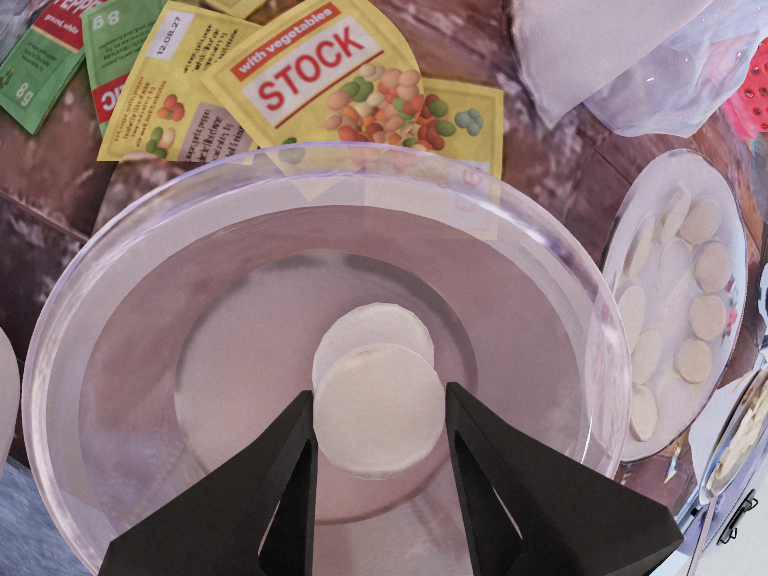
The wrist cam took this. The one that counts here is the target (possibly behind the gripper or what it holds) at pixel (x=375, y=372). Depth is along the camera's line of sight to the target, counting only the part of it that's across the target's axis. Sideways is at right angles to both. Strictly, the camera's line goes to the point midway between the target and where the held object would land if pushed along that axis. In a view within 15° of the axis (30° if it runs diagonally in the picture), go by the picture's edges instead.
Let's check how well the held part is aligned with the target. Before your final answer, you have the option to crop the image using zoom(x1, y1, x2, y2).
zoom(240, 276, 540, 576)
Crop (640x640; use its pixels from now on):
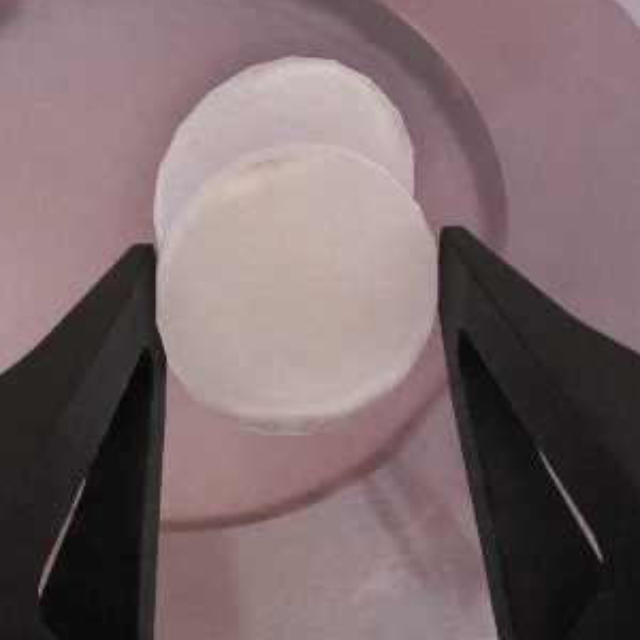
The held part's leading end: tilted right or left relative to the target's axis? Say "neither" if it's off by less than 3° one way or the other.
neither
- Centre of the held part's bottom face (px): (298, 292)
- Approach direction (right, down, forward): [-0.22, -0.17, 0.96]
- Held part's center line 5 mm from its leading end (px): (306, 308)
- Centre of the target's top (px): (288, 206)
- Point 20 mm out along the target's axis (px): (313, 255)
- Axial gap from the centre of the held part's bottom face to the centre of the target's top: 25.8 mm
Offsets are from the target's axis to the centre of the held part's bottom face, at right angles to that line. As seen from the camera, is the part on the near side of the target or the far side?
far
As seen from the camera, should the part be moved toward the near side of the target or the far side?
near
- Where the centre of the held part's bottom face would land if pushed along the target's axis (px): (268, 223)
